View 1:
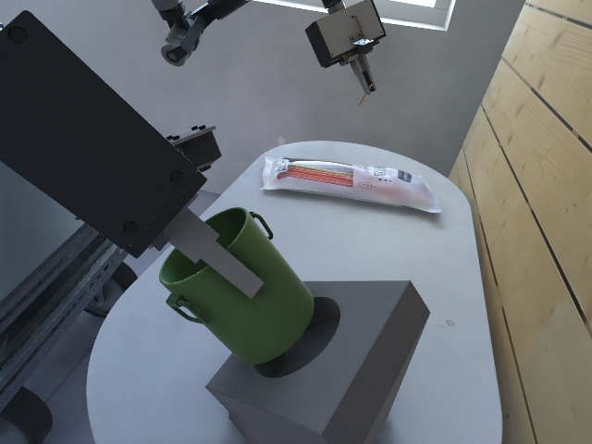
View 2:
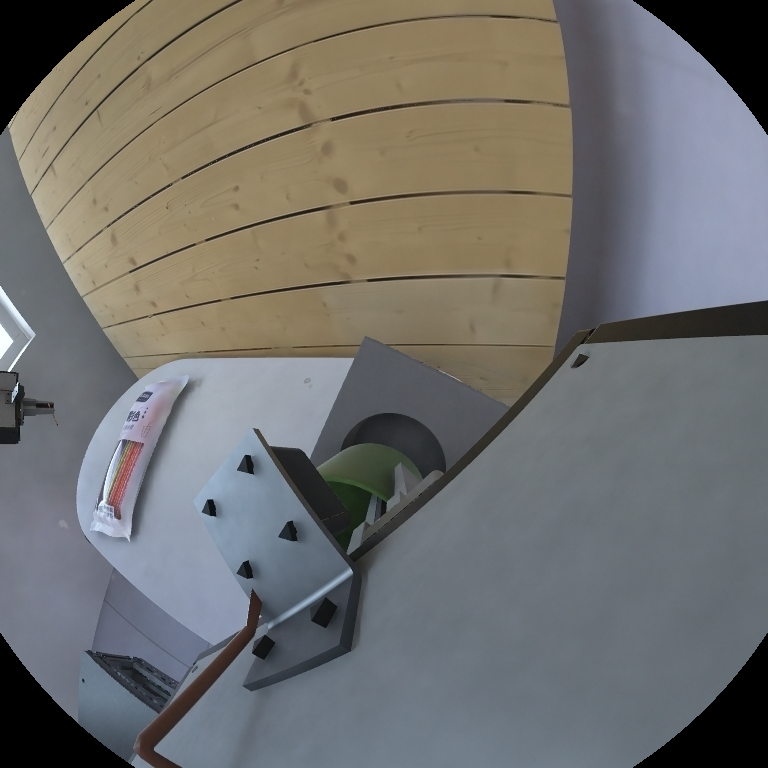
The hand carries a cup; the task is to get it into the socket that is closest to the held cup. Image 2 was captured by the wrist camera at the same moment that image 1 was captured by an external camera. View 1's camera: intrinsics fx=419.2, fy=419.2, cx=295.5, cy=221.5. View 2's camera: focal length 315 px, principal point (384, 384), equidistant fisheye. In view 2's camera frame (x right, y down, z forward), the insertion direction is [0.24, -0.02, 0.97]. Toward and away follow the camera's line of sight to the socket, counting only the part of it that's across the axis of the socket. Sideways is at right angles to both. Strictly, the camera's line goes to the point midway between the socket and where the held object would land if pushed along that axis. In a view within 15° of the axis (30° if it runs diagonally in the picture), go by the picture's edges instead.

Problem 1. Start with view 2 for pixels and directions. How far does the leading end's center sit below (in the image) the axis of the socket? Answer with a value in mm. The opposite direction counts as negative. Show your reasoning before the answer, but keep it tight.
Leading end at (371, 495), socket at (390, 467)
Gap along the axis ≈ 8.2 mm
Pushed straight in, it lands at (374, 491)
Its miss has a component of 25.3 px toward the bottom of the picture
Scale that way ≈ 1.29 px/mm
Offset = 25.3 / 1.29 = 19.6 mm
Answer: +19.6
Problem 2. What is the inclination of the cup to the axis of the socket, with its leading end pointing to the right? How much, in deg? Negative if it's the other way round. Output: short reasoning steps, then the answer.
Leading end at (371, 495)
50 mm back along its center line: (355, 523)
If it were straight, that would be at (347, 525)
The difference has a component of 8.5 px to the right
At about 1.69 px/mm, that's 8.5 / 1.69 = 5.0 mm
Its back end leans asin(5.0 / 50) = 6° that way, so its leading end points to the left
Answer: -6
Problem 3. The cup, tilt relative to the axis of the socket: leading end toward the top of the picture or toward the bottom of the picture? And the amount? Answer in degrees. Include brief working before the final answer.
Leading end at (371, 495)
50 mm back along its center line: (355, 523)
If it were straight, that would be at (347, 525)
The difference has a component of 3.2 px toward the top of the picture
At about 1.54 px/mm, that's 3.2 / 1.54 = 2.1 mm
Its back end leans asin(2.1 / 50) = 2° that way, so its leading end points toward the bottom of the picture
Answer: 2 degrees down
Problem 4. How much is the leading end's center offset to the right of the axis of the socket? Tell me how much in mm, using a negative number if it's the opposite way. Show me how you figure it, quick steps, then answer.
Leading end at (371, 495), socket at (390, 467)
Gap along the axis ≈ 8.2 mm
Pushed straight in, it lands at (374, 491)
Its miss has a component of 15.6 px to the left
Scale that way ≈ 1.35 px/mm
Offset = 15.6 / 1.35 = 11.6 mm
Answer: -11.6
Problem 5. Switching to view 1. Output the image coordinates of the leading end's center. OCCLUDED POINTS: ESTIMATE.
(273, 322)
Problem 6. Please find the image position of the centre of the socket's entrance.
(295, 334)
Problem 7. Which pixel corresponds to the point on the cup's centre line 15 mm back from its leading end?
(262, 310)
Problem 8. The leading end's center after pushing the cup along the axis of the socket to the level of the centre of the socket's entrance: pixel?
(279, 329)
